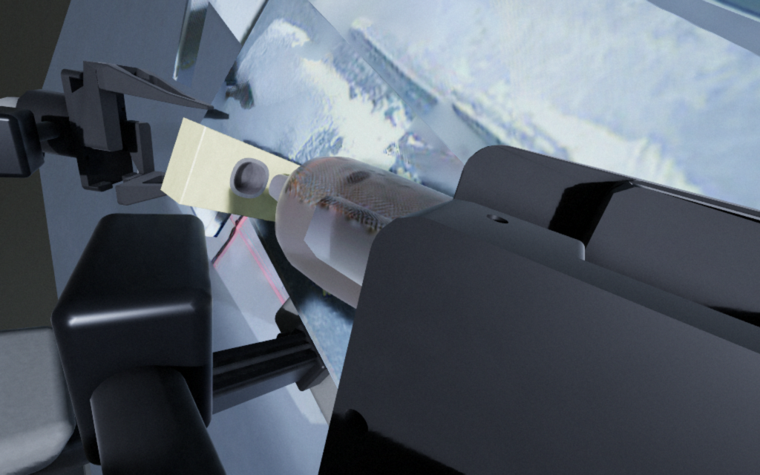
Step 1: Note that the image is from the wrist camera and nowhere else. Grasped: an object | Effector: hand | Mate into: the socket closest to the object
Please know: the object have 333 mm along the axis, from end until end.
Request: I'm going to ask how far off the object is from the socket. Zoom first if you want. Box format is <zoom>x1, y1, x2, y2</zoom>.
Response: <zoom>200, 100, 390, 290</zoom>
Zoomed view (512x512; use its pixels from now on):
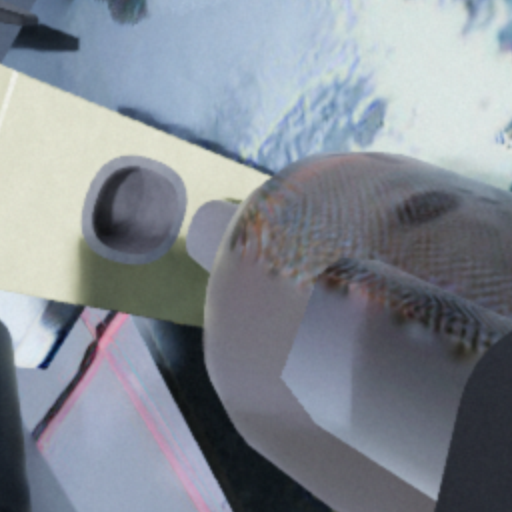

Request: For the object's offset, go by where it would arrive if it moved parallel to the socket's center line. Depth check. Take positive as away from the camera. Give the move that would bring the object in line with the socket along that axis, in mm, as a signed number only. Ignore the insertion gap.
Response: -11

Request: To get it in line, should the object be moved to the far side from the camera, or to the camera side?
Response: To the camera side, 11 mm.

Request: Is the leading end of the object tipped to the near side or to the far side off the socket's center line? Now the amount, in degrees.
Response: 1.0 degrees to the near side
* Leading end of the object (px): [216, 233]
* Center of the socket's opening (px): [136, 211]
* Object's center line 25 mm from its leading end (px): [283, 267]
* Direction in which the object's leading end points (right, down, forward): [-0.77, -0.39, 0.51]
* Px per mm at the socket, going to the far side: 3.8
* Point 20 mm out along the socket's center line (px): [184, 236]
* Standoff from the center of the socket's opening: 16 mm
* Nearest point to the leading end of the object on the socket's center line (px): [174, 231]
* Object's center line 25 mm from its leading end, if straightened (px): [283, 266]
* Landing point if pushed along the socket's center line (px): [178, 214]
